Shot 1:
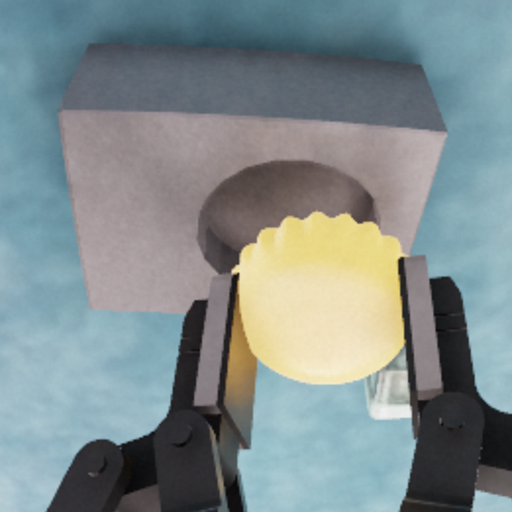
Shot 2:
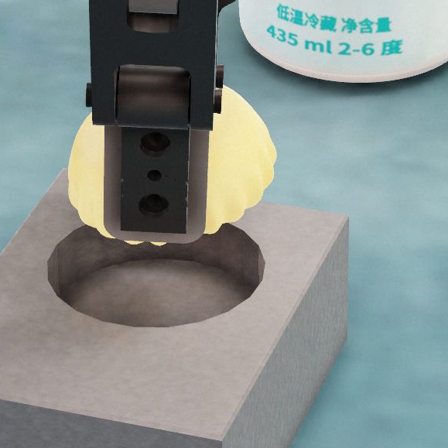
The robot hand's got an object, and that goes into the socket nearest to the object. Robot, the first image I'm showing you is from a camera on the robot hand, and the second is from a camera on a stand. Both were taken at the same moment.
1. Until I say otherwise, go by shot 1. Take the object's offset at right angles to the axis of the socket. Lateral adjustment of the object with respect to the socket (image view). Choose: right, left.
Left
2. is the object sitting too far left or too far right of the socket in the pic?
too far right
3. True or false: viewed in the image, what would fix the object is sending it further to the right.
False
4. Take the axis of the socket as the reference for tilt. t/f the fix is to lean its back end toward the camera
false
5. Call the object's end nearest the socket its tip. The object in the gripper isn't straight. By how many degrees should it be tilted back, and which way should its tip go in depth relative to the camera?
9°, tip toward the camera
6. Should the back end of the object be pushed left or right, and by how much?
Right, 6°
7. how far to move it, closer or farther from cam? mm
closer, 3.5 mm
